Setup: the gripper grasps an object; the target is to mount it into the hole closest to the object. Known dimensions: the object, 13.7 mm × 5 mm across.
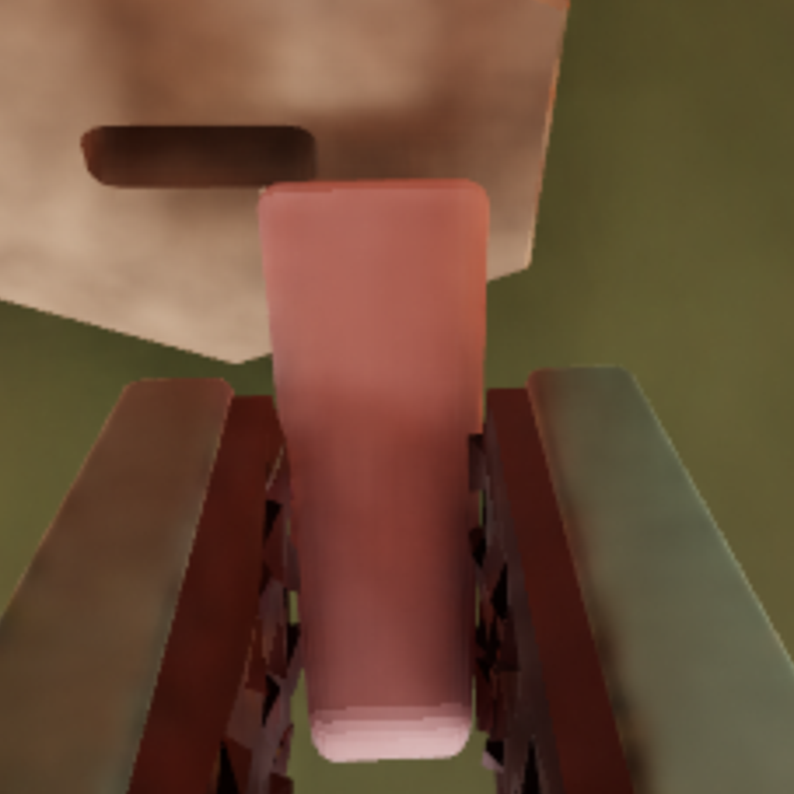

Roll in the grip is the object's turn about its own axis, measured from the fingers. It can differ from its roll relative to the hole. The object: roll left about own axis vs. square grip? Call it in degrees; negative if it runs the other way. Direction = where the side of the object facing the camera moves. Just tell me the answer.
-1
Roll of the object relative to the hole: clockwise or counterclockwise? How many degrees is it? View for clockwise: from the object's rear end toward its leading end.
0°
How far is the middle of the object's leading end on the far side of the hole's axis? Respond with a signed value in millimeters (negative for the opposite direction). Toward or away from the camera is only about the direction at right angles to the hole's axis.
-3.9
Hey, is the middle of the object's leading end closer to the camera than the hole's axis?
Yes
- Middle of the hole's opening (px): (201, 157)
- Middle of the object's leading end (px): (372, 196)
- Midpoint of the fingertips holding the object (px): (385, 535)
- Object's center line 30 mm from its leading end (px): (390, 673)
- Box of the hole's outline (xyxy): [80, 124, 318, 187]
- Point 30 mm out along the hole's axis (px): (175, 595)
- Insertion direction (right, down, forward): [-0.04, -0.87, 0.49]
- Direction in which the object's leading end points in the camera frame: [-0.05, -0.87, 0.49]
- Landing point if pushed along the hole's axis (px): (371, 124)
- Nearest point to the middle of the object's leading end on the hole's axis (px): (197, 228)
